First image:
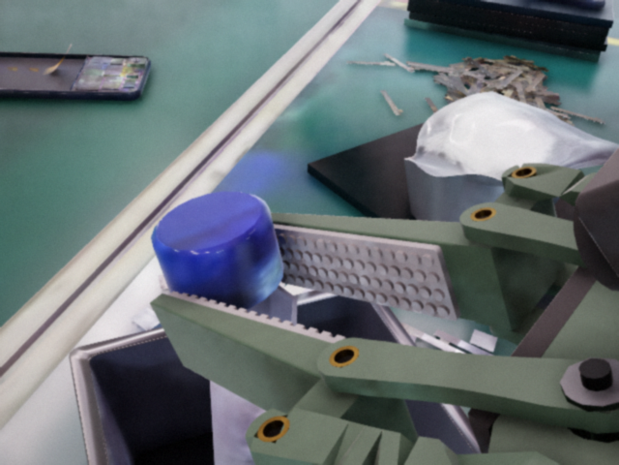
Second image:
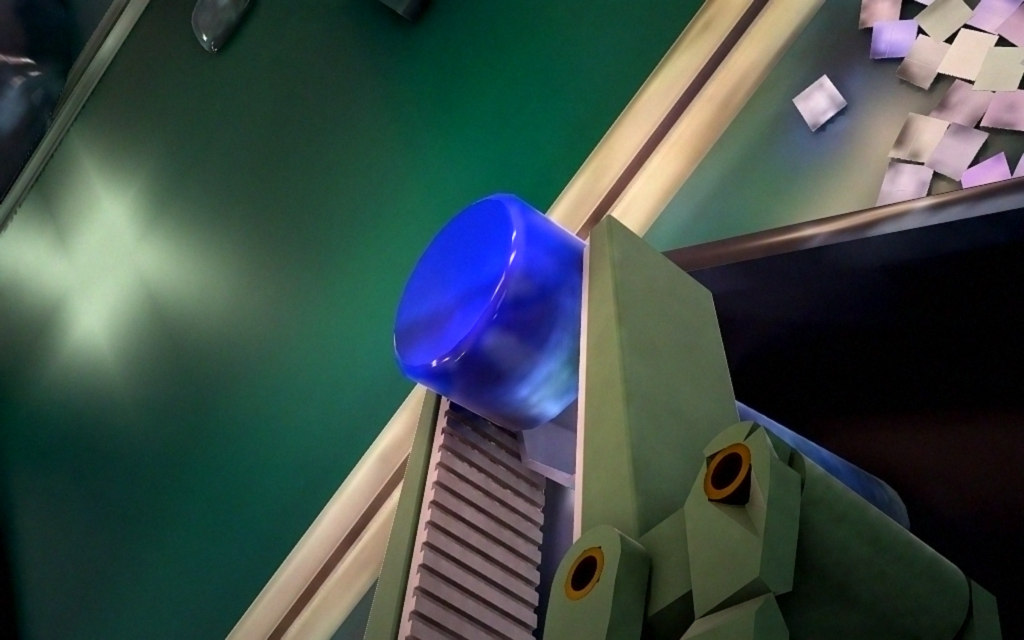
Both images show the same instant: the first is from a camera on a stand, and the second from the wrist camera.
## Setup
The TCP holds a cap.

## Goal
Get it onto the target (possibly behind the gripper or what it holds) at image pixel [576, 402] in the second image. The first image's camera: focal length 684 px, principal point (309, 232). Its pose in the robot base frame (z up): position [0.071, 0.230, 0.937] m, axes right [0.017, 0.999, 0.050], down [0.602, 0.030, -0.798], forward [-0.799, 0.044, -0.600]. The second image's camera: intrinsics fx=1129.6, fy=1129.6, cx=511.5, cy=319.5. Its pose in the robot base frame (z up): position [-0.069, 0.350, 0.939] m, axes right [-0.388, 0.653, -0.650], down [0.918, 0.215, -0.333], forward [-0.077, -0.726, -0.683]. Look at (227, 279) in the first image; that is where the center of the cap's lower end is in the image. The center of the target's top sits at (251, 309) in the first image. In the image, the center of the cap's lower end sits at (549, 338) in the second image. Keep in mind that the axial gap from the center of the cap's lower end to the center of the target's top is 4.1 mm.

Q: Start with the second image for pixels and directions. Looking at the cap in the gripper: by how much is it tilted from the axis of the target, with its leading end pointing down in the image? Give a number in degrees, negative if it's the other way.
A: 3
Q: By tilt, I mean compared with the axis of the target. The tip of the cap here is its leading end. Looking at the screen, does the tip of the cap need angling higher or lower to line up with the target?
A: Higher
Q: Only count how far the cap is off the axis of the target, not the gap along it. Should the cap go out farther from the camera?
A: No
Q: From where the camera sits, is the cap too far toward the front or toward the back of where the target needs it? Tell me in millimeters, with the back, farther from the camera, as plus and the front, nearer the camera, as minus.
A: +8.1 mm
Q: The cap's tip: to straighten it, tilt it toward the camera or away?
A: Away, by 13°.
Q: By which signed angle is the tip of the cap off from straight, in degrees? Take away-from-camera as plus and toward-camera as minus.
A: -13°
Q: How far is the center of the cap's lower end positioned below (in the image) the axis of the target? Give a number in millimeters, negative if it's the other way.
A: -7.7
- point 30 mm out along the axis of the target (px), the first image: (251, 227)
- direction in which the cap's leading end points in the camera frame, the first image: [0.18, 0.83, 0.53]
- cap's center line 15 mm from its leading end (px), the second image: (482, 299)
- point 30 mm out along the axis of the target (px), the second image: (453, 345)
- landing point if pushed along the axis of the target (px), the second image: (564, 346)
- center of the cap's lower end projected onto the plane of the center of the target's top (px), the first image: (227, 290)
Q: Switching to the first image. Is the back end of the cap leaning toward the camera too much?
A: No
